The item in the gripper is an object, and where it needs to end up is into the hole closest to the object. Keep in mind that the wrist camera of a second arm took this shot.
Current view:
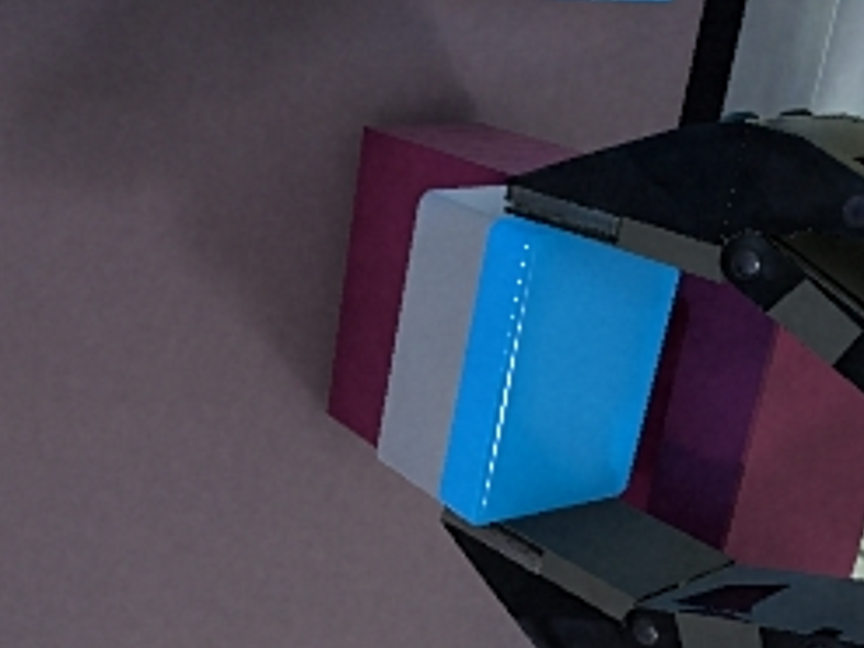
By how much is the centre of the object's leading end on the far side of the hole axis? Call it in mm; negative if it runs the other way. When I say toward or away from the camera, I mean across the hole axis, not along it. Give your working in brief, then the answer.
Leading end at x=600, y=336, hole at x=601, y=410
Gap along the axis ≈ 9.3 mm
Pushed straight in, it lands at x=639, y=332
Its miss has a component of 50.0 px to the near side
Scale that way ≈ 4.12 px/mm
Offset = 50.0 / 4.12 = 12.1 mm
=> -12.1
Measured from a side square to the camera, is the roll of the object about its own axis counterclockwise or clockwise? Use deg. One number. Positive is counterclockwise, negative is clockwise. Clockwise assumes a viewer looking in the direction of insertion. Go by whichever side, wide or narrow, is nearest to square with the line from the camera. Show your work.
Across its leading end, its midline runs from x=571, y=462 to x=631, y=199
Square to the camera, that would run from x=624, y=477 to x=577, y=197
So it's rolled about 27° clockwise
=> -27
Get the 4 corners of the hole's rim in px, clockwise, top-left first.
x=572, y=256, x=692, y=302, x=632, y=570, x=526, y=502
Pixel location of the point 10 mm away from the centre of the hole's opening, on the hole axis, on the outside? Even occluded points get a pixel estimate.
x=560, y=416
